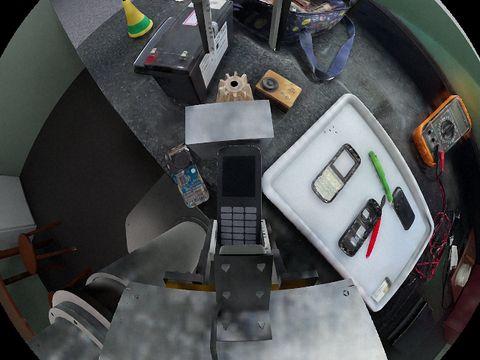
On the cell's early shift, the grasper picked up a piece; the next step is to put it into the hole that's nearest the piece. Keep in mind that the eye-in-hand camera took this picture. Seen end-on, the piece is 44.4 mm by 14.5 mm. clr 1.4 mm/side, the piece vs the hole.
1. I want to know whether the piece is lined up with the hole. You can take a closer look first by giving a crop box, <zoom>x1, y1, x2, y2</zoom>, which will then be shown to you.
<zoom>130, 120, 290, 280</zoom>
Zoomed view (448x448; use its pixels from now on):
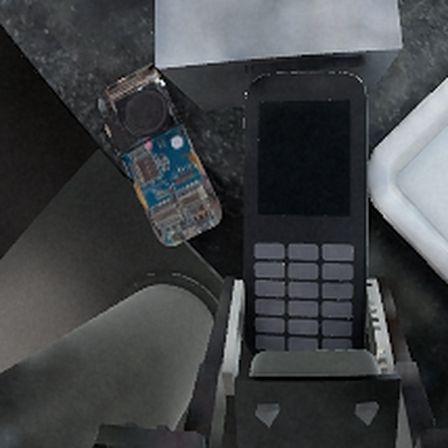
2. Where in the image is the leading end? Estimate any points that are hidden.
[307, 75]
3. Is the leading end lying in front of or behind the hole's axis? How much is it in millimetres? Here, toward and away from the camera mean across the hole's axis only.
Hard to tell from this view: somewhere between 6.0 mm in front and 8.0 mm behind. I'd look again from closer, or from another side.
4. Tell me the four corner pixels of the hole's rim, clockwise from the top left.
[242, 64], [372, 54], [366, 66], [247, 75]
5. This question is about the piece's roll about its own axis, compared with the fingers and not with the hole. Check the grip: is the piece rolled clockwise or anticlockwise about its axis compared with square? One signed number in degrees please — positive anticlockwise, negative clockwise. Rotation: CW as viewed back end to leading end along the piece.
9
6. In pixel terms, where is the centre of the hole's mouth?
[307, 64]
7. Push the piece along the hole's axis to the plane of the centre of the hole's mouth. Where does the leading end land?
[305, 62]
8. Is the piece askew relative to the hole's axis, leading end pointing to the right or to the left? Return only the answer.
right
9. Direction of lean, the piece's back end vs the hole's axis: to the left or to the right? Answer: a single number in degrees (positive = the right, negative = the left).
-5
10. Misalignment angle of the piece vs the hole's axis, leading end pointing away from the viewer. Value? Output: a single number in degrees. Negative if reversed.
0
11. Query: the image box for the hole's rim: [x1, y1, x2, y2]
[242, 54, 372, 75]
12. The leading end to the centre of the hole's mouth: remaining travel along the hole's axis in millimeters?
5.0 mm
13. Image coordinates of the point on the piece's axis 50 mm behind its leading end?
[306, 214]
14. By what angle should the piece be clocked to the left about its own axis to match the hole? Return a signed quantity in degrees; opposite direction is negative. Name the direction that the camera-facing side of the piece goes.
-8
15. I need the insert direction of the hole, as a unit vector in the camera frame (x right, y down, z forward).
[-0.08, -1.00, 0.05]
